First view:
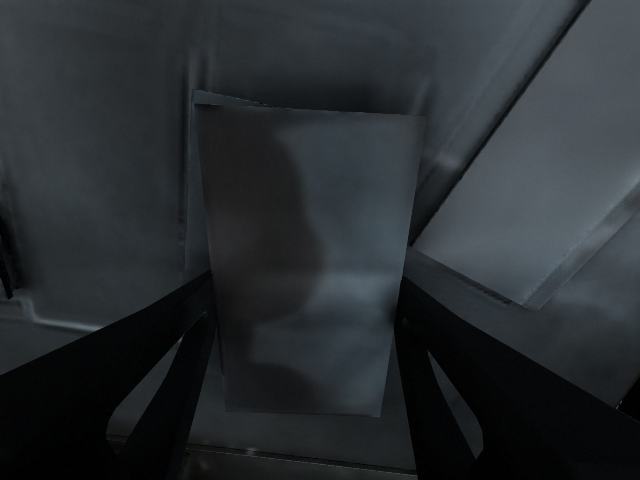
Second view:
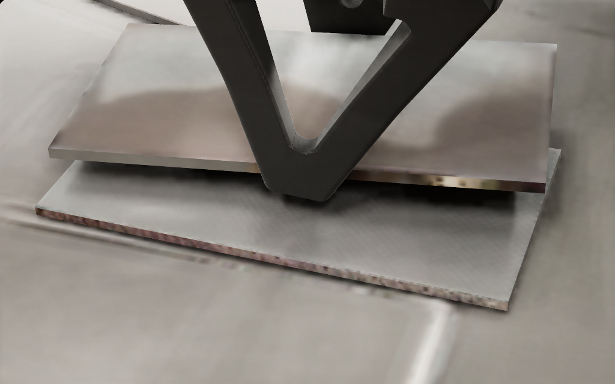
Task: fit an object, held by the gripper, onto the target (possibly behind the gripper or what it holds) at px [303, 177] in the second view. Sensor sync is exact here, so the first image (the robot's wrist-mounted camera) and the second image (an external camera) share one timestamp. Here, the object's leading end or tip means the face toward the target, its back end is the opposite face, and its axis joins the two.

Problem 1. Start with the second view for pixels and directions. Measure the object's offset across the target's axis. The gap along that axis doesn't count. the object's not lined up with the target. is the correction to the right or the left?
to the left
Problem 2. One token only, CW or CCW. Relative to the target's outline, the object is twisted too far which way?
CCW
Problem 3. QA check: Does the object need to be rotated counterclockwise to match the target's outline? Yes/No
No
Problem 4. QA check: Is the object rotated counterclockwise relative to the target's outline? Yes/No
Yes
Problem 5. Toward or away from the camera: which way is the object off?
Away from the camera
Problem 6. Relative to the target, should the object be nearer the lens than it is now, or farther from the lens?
Nearer
